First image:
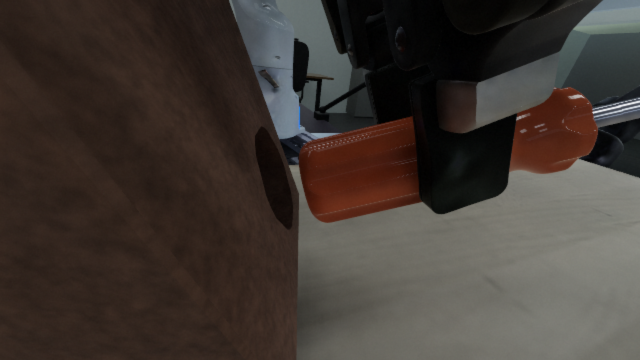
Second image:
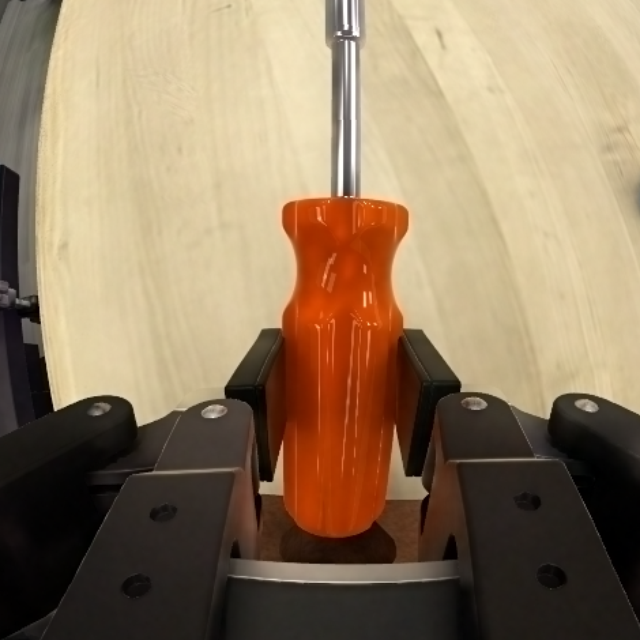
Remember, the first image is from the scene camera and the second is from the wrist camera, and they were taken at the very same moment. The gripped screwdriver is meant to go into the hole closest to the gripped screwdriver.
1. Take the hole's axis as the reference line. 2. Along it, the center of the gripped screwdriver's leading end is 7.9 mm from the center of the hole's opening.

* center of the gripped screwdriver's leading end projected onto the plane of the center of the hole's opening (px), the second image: [332, 532]
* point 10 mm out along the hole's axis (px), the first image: [306, 170]
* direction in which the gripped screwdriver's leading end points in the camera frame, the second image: [-0.01, 0.96, 0.27]
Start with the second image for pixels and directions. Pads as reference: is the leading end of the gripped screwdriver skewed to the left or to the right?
left
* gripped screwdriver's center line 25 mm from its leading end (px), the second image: [337, 441]
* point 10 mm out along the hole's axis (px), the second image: [340, 523]
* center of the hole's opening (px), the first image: [277, 177]
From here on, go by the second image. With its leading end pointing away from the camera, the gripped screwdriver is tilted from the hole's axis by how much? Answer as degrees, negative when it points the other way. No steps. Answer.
-2
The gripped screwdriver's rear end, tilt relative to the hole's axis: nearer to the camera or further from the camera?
further
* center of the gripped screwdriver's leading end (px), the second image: [333, 513]
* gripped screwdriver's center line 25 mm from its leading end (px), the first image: [375, 168]
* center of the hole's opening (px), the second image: [338, 547]
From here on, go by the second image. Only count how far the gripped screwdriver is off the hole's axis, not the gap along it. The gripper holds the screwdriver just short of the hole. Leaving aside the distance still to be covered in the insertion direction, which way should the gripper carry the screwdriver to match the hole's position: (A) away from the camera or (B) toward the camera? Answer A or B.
B
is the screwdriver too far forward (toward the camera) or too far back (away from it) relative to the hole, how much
too far back, 6.4 mm
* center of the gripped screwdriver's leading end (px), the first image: [305, 185]
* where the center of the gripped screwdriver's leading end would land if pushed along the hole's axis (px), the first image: [283, 190]
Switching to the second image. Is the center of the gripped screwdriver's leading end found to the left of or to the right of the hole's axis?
left
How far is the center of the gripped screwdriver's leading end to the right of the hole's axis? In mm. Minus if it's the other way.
-2.2
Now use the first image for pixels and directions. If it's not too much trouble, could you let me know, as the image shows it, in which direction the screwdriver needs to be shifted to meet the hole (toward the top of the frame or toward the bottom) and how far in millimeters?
Toward the top of the frame, 4.9 mm
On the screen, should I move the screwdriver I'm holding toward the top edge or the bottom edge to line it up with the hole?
top
